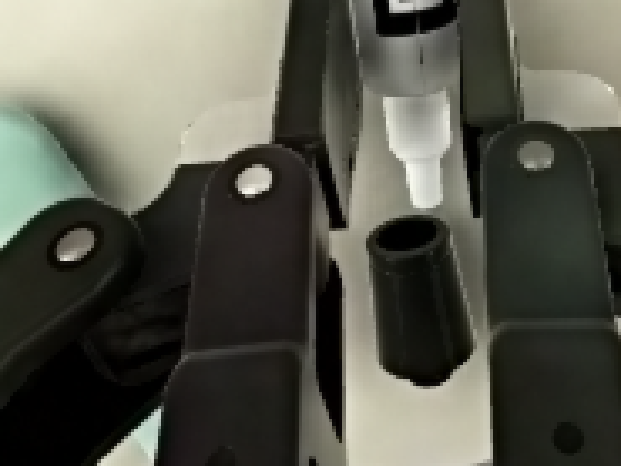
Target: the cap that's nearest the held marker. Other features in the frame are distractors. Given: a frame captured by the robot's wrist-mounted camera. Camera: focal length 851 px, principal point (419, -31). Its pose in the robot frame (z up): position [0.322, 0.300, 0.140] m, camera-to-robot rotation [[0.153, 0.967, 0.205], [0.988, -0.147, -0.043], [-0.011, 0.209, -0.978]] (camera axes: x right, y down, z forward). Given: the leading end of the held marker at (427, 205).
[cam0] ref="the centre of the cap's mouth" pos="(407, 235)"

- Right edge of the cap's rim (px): (437, 229)
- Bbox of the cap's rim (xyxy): [376, 219, 437, 251]
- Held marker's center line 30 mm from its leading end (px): (409, 44)
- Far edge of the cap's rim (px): (405, 220)
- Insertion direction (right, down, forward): [0.15, 0.97, 0.20]
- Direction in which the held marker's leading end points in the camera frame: [0.10, 0.95, 0.28]

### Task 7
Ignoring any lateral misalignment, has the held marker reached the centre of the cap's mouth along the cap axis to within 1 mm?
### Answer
No
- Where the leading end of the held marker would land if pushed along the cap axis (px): (433, 240)
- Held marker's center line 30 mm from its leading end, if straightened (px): (399, 40)

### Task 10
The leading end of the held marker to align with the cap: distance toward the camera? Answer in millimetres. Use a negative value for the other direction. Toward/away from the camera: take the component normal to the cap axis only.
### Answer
-3.5

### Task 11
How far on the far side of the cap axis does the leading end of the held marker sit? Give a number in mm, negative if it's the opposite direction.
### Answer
-3.5

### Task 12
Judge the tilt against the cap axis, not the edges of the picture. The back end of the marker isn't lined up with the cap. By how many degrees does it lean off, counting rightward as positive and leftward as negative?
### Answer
+3°

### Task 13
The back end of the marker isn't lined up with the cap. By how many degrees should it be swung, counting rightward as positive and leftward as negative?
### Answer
-3°

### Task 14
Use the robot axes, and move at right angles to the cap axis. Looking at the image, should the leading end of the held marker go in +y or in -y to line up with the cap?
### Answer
-y

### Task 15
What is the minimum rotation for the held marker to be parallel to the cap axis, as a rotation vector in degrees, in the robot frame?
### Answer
[0, -5, 3]

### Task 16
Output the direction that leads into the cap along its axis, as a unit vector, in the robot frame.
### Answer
[1.00, 0.00, 0.01]

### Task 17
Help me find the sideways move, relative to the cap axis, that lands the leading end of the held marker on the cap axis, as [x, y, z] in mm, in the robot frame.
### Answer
[0.0, -4.7, -3.1]

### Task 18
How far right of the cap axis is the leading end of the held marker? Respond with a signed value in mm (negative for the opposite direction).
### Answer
4.3
